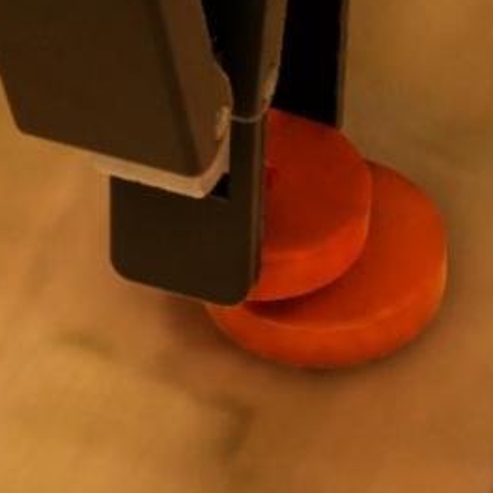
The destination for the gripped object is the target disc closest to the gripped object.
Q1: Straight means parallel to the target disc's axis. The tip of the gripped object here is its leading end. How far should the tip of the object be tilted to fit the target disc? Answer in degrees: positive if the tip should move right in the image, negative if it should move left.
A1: +6°
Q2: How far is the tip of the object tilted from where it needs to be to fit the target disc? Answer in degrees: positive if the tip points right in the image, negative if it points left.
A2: -6°
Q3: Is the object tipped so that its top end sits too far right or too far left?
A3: right
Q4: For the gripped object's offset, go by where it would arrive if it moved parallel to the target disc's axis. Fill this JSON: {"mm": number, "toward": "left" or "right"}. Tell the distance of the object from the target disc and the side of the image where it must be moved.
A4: {"mm": 11.2, "toward": "right"}
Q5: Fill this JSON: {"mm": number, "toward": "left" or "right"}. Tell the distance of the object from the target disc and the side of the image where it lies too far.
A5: {"mm": 11.2, "toward": "left"}
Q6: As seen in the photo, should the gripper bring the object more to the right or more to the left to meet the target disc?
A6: It should bring it more to the right.
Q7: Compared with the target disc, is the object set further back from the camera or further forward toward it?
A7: Further forward
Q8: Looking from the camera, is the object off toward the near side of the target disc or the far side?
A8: Near side
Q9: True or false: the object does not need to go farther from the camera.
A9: False
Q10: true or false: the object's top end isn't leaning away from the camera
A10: false
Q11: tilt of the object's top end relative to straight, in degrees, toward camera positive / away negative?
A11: -4°
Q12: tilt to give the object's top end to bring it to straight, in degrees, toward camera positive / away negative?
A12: +4°
